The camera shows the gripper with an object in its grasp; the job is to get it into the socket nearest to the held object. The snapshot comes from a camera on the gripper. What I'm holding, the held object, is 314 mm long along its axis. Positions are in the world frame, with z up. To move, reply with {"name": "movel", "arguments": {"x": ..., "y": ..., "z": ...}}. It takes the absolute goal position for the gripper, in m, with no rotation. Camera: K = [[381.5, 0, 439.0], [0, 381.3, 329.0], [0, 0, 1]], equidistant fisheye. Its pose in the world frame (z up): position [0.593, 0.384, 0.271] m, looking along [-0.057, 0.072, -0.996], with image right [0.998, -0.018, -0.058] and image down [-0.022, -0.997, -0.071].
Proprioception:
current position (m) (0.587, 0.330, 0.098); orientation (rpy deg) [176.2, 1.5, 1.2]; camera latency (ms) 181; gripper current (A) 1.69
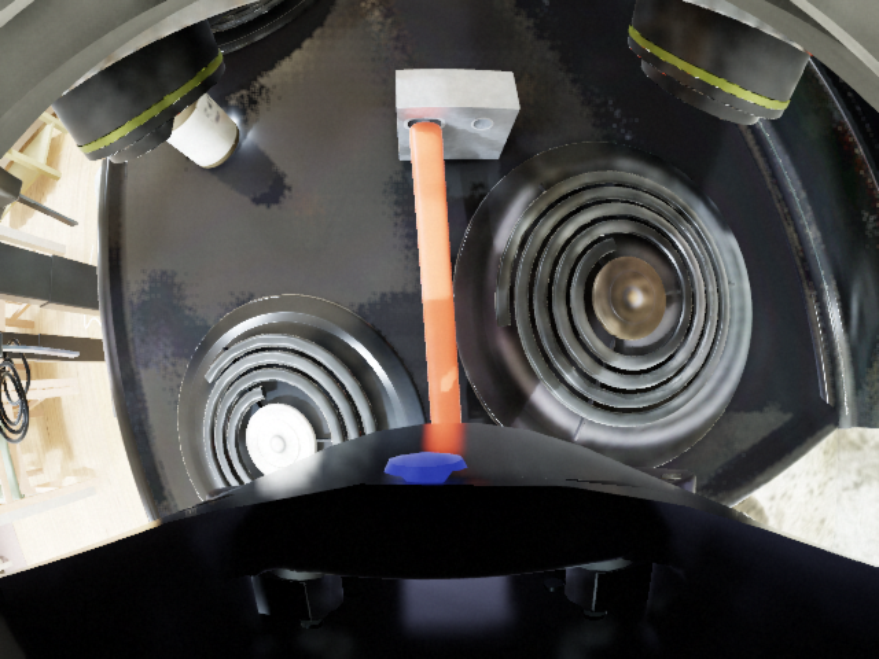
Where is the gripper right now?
(0.587, 0.330, 0.098)
